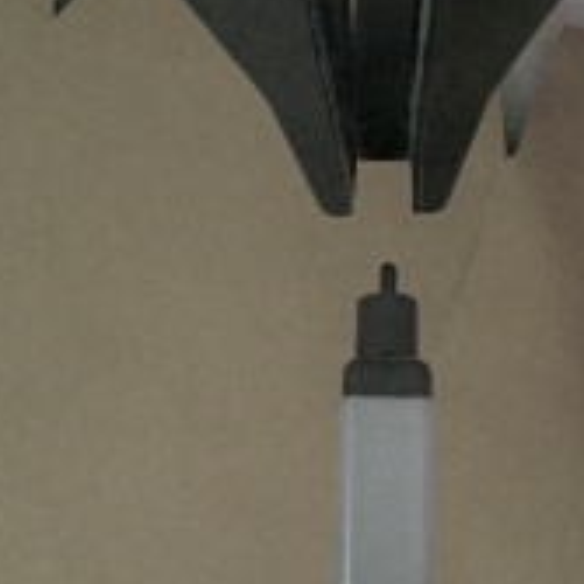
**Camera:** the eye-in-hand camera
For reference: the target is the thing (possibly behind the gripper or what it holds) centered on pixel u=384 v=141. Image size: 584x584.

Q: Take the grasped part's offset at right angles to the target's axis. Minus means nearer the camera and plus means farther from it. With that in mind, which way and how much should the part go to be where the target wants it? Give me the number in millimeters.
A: +6.9 mm

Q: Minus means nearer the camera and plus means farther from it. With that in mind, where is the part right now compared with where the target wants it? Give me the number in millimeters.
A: -6.9 mm
